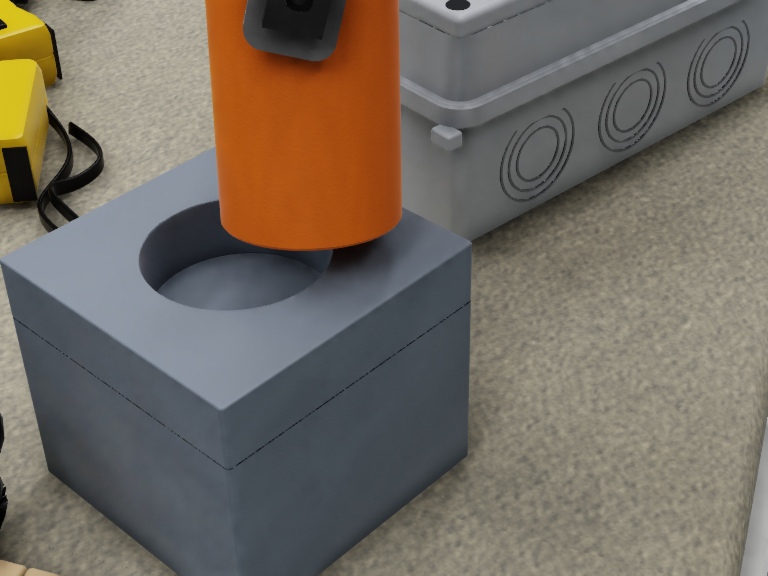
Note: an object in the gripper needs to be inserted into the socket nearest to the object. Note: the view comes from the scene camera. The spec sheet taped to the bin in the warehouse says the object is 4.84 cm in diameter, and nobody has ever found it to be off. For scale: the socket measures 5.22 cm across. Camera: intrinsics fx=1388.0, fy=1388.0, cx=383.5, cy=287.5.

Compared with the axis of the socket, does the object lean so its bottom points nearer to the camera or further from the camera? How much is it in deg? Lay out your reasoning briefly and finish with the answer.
If it were straight, the object would be seen about 56° from end-on
It's seen about 69° from end-on
Its upper end leans 69 - 56 = 13° further from the camera, so its bottom points nearer to the camera
=> 13 degrees nearer

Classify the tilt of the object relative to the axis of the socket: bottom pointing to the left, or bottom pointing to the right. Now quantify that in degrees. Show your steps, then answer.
Bottom at [311, 217]
30 mm back along its center line: [307, 109]
If it were straight, that would be at [305, 119]
The difference has a component of 3.1 px to the right
At about 3.9 px/mm, that's 3.1 / 3.9 = 0.8 mm
Its upper end leans asin(0.8 / 30) = 2° that way, so its bottom points to the left
=> 2 degrees left

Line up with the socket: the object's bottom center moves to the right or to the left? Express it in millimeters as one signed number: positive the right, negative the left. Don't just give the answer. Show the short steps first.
Bottom at [311, 217], socket at [236, 250]
Gap along the axis ≈ 9.9 mm
Pushed straight in, it lands at [313, 247]
Its miss has a component of 77.6 px to the right
Scale that way ≈ 3.69 px/mm
Offset = 77.6 / 3.69 = 21.0 mm
=> -21.0
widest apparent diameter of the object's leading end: 181 px
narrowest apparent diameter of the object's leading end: 64 px
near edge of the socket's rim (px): [238, 309]
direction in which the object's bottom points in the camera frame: [0.02, 0.92, 0.40]
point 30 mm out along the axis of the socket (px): [226, 156]
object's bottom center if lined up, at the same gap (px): [232, 220]
